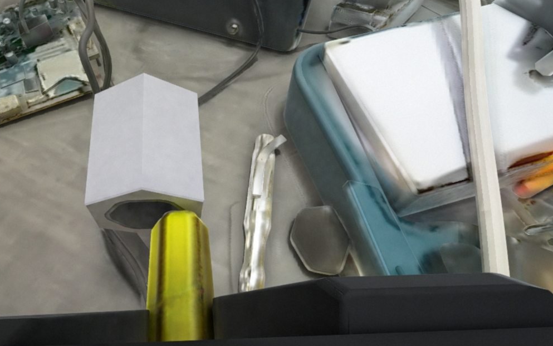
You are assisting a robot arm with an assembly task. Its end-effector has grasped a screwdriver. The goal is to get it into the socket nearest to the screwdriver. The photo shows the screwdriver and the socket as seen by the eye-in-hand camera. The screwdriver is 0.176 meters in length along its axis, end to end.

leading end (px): (179, 217)
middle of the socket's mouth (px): (147, 215)
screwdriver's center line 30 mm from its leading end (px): (181, 301)
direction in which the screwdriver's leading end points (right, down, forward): [-0.06, -0.77, 0.64]
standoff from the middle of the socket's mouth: 1 mm
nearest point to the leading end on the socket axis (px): (147, 218)
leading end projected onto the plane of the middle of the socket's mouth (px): (179, 214)

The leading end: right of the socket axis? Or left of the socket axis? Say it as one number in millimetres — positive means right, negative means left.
11

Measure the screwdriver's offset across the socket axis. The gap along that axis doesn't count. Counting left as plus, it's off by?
-11 mm

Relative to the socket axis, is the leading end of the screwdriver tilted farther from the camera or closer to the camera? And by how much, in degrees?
farther, 14°

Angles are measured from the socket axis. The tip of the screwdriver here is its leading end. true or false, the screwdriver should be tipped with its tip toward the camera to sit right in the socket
true
